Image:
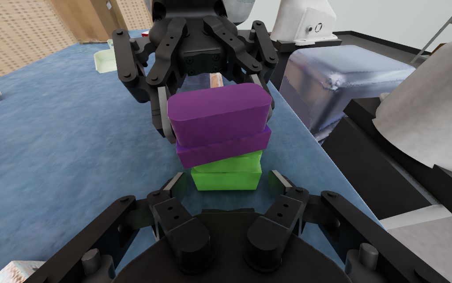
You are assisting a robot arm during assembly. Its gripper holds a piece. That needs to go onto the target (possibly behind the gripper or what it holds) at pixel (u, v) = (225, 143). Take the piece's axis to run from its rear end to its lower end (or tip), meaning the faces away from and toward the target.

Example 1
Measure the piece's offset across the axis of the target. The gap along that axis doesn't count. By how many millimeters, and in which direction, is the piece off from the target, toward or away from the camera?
2 mm toward the camera

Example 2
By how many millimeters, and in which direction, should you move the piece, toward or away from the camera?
2 mm away from the camera

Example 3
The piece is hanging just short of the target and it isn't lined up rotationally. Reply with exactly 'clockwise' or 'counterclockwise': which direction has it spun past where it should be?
counterclockwise

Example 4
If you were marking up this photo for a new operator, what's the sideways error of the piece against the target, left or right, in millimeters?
Left, 2 mm

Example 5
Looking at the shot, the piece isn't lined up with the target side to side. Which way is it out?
Left

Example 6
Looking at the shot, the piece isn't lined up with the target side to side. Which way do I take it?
Right
